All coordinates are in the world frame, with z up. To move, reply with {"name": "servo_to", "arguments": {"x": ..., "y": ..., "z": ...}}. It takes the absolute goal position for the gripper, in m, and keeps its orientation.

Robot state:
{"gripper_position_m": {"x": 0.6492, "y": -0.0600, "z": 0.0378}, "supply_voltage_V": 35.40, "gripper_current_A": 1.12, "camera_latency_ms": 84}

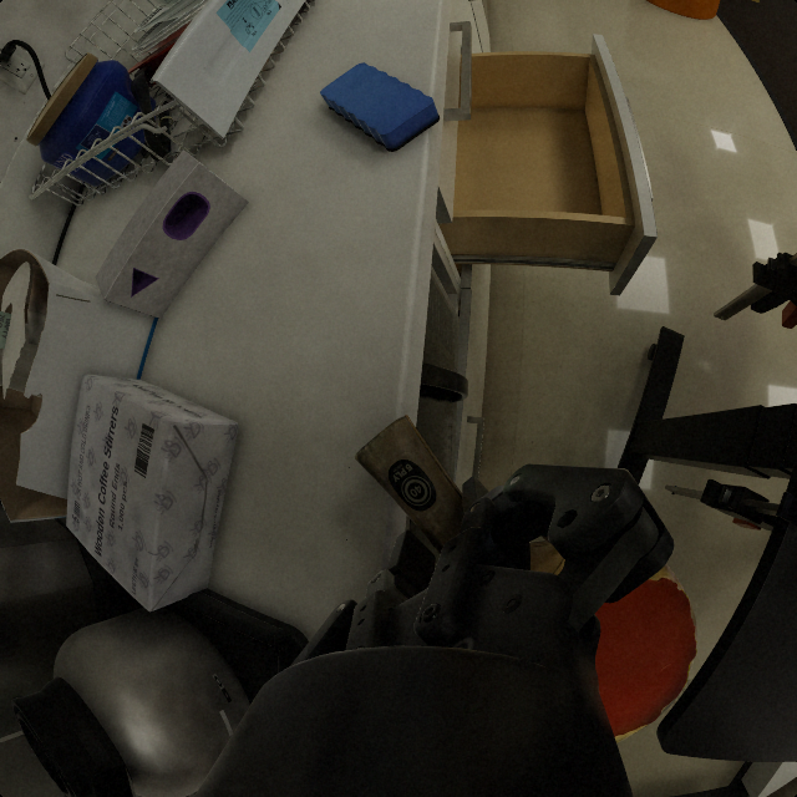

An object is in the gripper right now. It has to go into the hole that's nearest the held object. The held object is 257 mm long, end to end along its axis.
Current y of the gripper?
-0.0600 m
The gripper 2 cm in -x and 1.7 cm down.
{"name": "servo_to", "arguments": {"x": 0.6292, "y": -0.0600, "z": 0.0208}}
